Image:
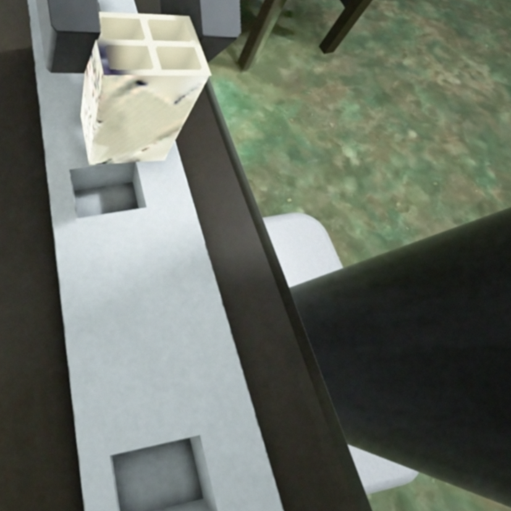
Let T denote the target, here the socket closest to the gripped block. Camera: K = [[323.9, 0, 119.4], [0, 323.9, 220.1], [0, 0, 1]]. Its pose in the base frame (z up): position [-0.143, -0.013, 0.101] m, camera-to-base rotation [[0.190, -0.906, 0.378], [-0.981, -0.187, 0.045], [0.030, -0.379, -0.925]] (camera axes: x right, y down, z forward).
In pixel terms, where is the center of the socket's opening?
(107, 188)
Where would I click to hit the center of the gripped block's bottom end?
(122, 136)
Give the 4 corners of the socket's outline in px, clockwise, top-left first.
(69, 169), (135, 160), (146, 207), (76, 218)
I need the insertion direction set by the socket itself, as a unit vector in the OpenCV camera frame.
[-0.03, 0.38, 0.92]
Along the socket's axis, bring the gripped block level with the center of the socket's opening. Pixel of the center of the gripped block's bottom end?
(120, 169)
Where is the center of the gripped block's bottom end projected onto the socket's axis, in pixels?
(106, 158)
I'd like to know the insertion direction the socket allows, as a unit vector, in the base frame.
[0.00, 0.00, -1.00]
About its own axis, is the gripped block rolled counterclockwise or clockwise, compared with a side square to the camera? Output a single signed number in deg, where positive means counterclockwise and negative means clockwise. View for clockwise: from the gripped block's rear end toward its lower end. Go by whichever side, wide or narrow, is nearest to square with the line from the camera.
+24
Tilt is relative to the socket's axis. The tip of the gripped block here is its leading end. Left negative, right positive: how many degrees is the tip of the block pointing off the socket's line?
-8°
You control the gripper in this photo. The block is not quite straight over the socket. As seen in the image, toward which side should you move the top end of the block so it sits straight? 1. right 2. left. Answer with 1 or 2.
2
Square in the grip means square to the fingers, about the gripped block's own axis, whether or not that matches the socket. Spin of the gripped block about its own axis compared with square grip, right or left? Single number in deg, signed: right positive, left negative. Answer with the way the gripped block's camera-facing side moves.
-1
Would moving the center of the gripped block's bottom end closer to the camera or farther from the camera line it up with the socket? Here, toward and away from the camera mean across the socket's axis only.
closer
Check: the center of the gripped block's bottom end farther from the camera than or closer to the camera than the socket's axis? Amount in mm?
farther, 5.9 mm
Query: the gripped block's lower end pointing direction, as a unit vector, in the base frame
[-0.04, 0.14, -0.99]
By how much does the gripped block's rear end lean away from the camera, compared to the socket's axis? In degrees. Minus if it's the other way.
+1
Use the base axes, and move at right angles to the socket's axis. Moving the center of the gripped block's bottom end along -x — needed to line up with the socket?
yes
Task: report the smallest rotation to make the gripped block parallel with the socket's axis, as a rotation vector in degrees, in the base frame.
[-8, -2, 0]
